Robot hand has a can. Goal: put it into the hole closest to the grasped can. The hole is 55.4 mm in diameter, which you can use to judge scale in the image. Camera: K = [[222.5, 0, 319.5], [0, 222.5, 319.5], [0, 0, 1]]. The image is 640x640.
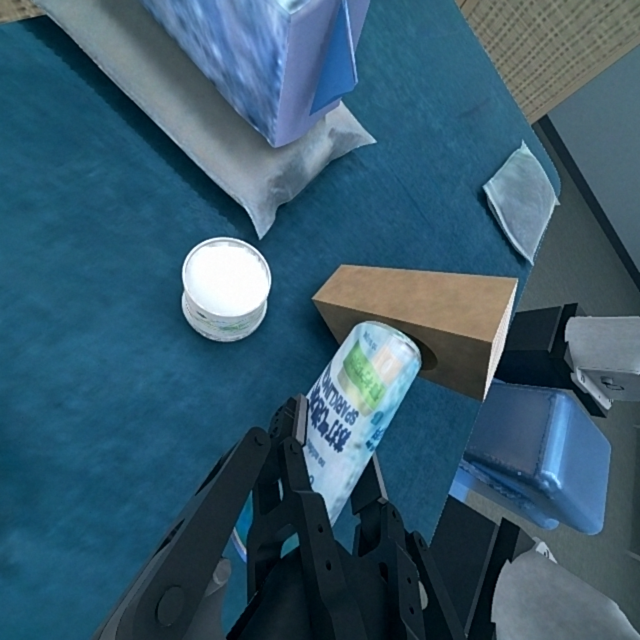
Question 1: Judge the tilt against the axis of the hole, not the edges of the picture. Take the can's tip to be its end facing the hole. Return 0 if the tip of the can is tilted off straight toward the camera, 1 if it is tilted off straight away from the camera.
0
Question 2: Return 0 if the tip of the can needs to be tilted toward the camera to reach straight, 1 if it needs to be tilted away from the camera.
1
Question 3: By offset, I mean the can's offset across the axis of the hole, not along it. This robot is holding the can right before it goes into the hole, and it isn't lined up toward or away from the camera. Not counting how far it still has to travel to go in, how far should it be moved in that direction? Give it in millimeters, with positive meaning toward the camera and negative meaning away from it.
-25.1 mm
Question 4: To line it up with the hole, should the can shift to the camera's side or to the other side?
the other side
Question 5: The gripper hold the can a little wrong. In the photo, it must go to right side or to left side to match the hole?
Right side
